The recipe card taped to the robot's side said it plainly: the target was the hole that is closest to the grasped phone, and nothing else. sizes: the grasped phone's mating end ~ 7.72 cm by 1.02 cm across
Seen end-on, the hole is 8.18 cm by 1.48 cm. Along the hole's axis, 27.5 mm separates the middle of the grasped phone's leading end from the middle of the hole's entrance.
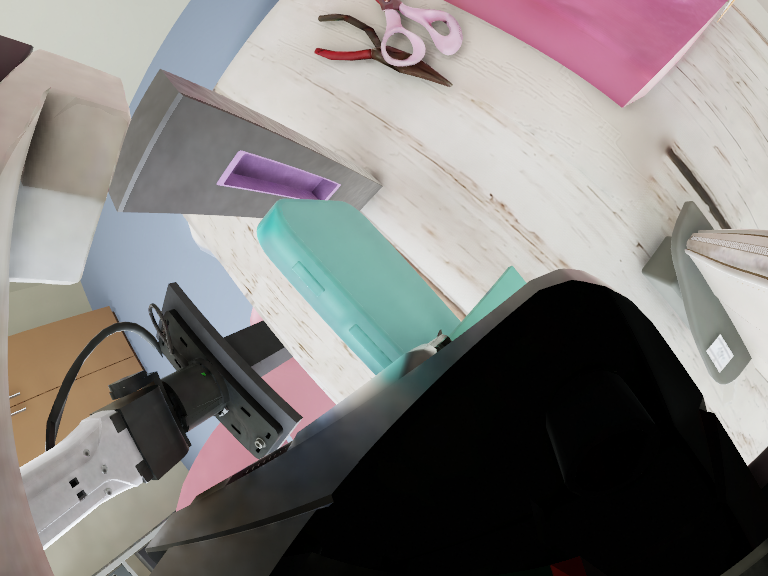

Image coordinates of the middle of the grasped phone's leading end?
(310, 208)
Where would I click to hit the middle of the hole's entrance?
(292, 183)
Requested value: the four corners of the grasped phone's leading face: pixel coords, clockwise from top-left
(274, 196), (346, 200), (331, 216), (253, 222)
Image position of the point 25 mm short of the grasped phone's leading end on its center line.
(355, 258)
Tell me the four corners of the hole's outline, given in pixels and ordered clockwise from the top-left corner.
(245, 152), (338, 184), (322, 203), (223, 184)
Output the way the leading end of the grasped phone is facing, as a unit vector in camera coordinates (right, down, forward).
[-0.68, -0.74, -0.03]
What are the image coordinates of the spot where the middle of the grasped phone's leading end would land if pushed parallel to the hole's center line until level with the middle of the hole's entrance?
(269, 163)
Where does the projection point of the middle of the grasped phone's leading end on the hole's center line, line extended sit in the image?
(329, 222)
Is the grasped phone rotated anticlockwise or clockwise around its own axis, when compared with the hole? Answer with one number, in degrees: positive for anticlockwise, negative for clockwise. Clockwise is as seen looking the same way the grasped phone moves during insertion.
0
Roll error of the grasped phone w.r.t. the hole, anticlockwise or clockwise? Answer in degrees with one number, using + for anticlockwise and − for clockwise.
0
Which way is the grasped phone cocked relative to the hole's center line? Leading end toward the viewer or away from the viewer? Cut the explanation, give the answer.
Toward
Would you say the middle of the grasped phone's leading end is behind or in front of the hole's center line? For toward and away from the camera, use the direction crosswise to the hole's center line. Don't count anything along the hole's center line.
In front
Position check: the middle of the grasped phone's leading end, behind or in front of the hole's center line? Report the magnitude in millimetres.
25 mm in front
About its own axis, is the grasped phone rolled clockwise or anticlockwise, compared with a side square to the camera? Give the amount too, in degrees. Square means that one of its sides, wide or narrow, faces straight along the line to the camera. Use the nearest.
18° anticlockwise
